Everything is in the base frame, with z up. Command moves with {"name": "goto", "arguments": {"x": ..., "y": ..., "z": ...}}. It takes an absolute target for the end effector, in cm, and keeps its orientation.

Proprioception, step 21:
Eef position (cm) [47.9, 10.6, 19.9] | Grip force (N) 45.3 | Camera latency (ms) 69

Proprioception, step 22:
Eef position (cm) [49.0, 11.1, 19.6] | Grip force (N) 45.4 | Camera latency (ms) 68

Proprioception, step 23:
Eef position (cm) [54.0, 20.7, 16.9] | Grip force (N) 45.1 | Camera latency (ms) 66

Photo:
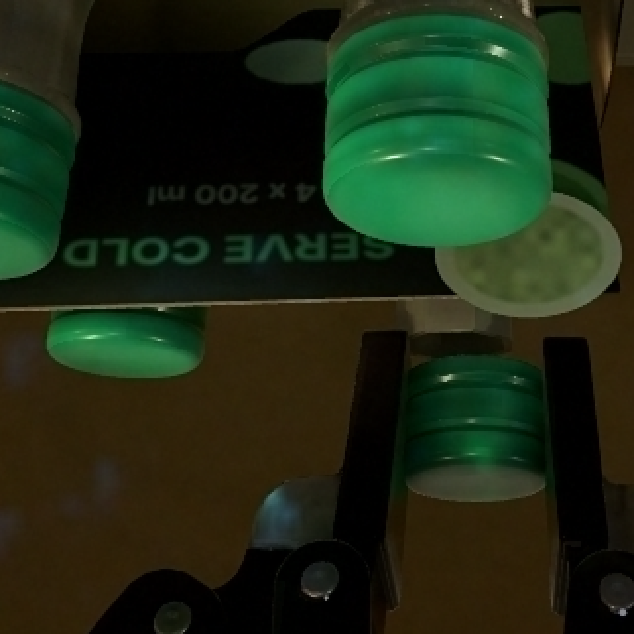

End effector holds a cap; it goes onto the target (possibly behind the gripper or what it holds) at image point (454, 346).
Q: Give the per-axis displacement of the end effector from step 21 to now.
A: [6.1, 10.1, -3.0]
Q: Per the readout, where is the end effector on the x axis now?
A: 54.0
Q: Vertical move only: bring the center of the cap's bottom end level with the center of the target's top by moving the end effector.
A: {"name": "goto", "arguments": {"x": 54.0, "y": 20.7, "z": 16.4}}
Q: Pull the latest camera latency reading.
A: 66 ms
